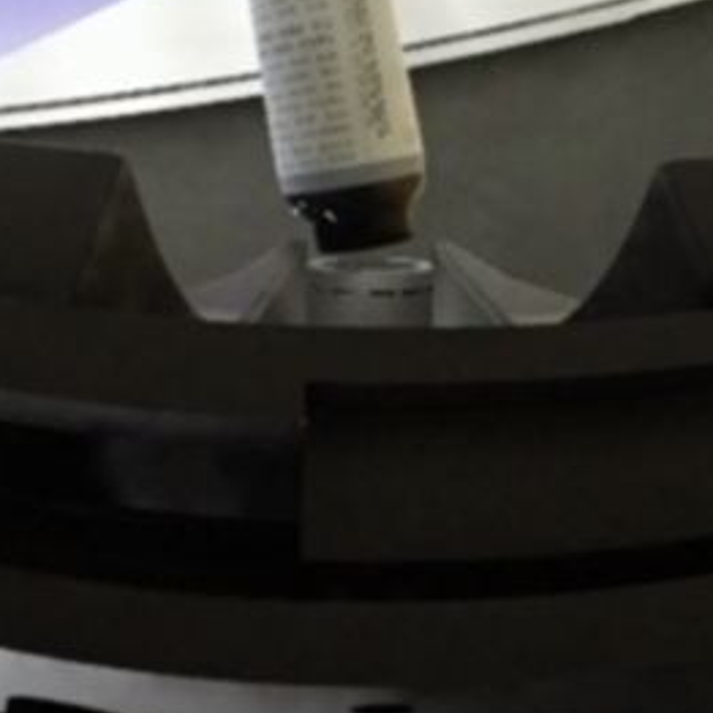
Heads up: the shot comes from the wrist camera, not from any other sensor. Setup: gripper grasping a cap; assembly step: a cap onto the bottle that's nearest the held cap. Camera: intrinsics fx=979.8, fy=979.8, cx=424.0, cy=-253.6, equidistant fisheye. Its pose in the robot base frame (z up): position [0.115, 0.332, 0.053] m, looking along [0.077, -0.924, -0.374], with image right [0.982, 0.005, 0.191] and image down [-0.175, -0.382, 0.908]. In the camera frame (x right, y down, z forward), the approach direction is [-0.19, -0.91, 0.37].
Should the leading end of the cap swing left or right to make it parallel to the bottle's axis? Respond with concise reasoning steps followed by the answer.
Leading end at (370, 264)
10 mm back along its center line: (369, 322)
If it were straight, that would be at (381, 321)
The difference has a component of 12.3 px left
At about 6.12 px/mm, that's 12.3 / 6.12 = 2.0 mm
Its tail end leans asin(2.0 / 10) = 12° that way, so its leading end points right
So: left
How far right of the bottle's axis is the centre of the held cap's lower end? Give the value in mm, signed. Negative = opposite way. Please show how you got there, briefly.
Leading end at (370, 264), bottle at (366, 244)
Gap along the axis ≈ 3.5 mm
Pushed straight on, it lands at (366, 244)
Its miss has a component of 0.5 px left
Scale that way ≈ 6.11 px/mm
Offset = 0.5 / 6.11 = 0.1 mm
So: -0.1
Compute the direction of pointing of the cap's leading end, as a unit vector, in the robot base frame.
[0.20, -0.01, -0.98]
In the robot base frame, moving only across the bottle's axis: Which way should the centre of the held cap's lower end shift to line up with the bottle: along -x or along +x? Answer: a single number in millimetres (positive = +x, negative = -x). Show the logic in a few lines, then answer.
Move right ≈ 0.1 mm, along [1.00, -0.07, 0.00]
Move farther from the camera ≈ -0.4 mm, along [-0.07, -1.00, 0.00]
x: 0.1 × 1.0 + -0.4 × -0.07 = 0.1 mm
So: 0.1
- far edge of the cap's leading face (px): (368, 257)
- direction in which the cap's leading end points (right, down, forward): [0.01, -0.92, 0.39]
